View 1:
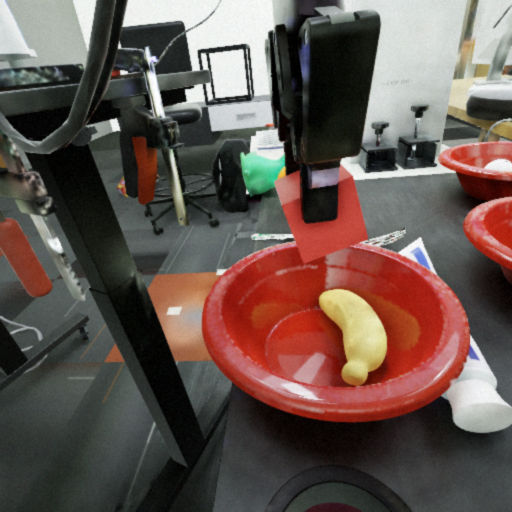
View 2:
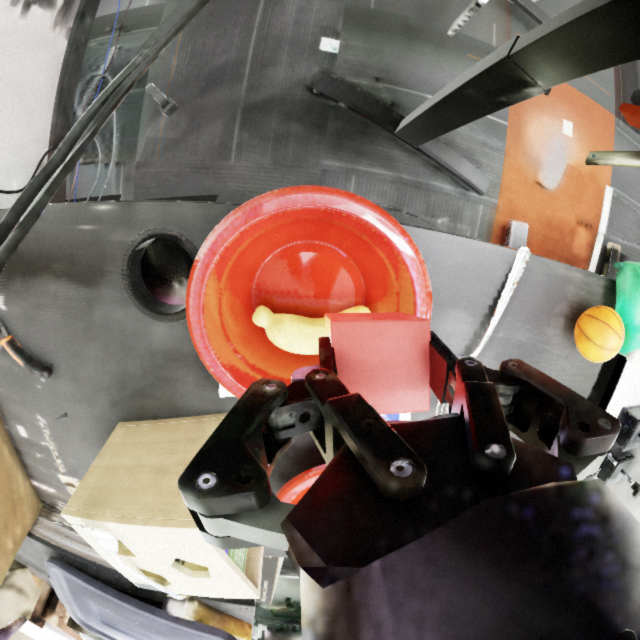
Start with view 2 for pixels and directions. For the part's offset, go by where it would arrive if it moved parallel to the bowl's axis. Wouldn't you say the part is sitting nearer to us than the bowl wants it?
No
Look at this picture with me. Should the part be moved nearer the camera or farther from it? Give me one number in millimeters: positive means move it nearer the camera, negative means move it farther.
+16 mm
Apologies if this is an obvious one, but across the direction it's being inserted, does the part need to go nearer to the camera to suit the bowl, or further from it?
nearer
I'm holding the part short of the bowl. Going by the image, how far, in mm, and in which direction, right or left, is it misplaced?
31 mm, right
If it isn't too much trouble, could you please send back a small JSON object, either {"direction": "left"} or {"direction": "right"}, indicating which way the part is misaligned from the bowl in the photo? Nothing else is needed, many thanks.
{"direction": "right"}
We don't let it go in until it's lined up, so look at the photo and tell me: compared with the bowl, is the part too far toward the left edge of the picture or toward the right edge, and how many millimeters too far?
Toward the right edge, 31 mm
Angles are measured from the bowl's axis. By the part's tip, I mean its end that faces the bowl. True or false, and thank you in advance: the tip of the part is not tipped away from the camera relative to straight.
False
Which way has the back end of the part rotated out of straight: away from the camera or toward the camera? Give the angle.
Toward the camera, 15°
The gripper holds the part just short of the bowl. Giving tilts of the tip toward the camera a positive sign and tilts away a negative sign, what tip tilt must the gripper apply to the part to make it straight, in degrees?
+15°
